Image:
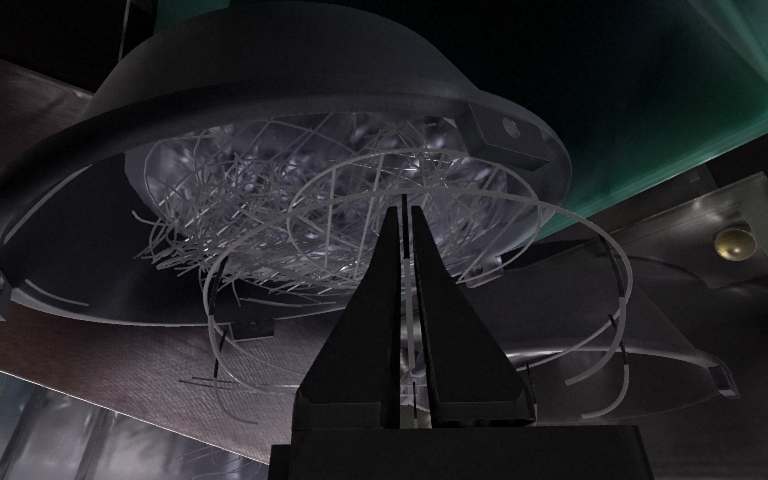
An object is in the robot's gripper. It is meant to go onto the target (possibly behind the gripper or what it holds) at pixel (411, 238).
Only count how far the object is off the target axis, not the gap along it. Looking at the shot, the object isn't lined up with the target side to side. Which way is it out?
Left
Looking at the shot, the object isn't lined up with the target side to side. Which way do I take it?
Right
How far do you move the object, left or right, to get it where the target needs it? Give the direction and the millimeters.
2.1 mm right
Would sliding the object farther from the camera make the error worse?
No
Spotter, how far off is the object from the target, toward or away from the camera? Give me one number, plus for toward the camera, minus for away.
+12.9 mm
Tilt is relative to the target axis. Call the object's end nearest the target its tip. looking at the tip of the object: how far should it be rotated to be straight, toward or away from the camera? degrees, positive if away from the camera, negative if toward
-6°
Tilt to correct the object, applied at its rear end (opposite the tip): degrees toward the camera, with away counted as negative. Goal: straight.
-6°
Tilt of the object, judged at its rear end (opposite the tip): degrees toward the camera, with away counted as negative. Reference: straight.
6°
